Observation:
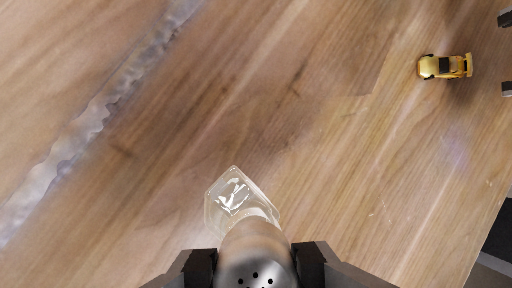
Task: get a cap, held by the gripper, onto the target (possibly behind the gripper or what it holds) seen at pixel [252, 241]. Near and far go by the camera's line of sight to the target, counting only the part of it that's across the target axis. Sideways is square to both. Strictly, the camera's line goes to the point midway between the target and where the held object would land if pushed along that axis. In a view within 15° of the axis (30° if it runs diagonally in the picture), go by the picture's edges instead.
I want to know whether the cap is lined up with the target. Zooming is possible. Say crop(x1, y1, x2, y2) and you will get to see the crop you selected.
crop(180, 148, 320, 288)
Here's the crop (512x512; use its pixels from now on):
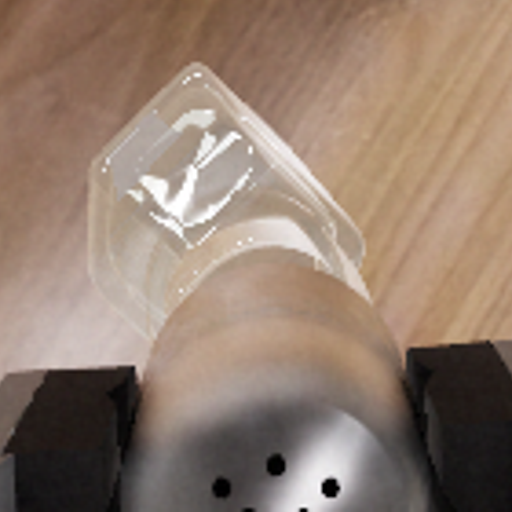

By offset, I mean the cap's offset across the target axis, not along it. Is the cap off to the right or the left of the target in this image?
The left

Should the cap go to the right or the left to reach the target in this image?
The right

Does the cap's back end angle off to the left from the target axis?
Yes

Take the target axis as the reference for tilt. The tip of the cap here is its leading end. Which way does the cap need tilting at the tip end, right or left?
Left

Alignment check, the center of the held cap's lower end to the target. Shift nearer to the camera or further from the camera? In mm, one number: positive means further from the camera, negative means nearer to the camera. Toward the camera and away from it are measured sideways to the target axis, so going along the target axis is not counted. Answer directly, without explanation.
-3
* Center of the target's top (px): (266, 342)
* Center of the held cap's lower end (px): (274, 394)
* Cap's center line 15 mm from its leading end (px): (275, 485)
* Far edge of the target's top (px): (305, 444)
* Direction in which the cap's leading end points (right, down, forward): [-0.01, -0.01, 1.00]
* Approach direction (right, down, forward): [-0.22, 0.00, 0.97]
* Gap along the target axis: 5 mm
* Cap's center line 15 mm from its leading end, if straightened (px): (306, 480)
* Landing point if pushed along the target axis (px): (265, 369)
